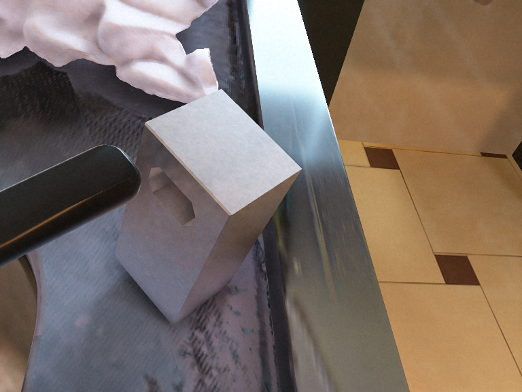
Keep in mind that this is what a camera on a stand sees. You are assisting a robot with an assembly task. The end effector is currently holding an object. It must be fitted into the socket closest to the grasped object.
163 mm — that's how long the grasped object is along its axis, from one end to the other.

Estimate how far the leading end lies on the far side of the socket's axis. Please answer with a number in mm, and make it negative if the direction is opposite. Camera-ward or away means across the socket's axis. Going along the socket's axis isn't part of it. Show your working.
Leading end at [130, 164], socket at [171, 197]
Gap along the axis ≈ 3.9 mm
Pushed straight in, it lands at [141, 159]
Its miss has a component of 7.3 px farther from the camera
Scale that way ≈ 1.7 px/mm
Offset = 7.3 / 1.7 = 4.3 mm
=> 4.3
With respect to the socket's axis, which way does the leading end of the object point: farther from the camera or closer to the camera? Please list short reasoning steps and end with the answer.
If it were straight, the object would be seen about 63° from end-on
It's seen about 65° from end-on
Its tail end leans 65 - 63 = 2° farther from the camera, so its leading end points closer to the camera
=> closer
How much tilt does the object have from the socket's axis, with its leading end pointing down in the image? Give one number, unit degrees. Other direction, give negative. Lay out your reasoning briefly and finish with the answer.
Leading end at [130, 164]
30 mm back along its center line: [30, 213]
If it were straight, that would be at [31, 213]
The difference has a component of 0.8 px up in the image
At about 4.12 px/mm, that's 0.8 / 4.12 = 0.2 mm
Its tail end leans asin(0.2 / 30) = 0° that way
=> 0
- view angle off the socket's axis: 61 deg
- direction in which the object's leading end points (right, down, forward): [0.68, -0.44, 0.59]
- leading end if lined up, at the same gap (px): [160, 203]
